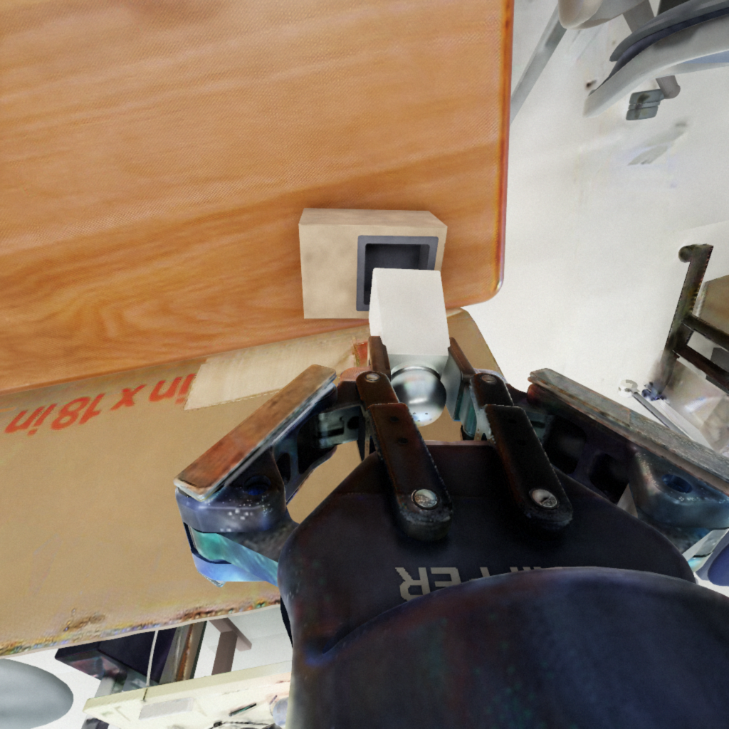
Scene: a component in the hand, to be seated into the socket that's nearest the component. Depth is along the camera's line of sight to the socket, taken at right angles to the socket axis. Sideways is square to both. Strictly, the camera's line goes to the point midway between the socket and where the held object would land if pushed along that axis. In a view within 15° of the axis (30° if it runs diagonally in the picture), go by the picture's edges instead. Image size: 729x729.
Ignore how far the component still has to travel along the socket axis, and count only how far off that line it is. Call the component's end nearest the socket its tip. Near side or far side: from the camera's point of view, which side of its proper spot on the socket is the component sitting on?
Far side
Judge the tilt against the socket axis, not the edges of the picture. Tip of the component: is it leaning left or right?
Right.
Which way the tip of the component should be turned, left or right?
It should be turned to the left.
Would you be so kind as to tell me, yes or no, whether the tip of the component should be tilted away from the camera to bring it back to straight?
Yes
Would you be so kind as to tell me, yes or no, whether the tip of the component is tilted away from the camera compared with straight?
No
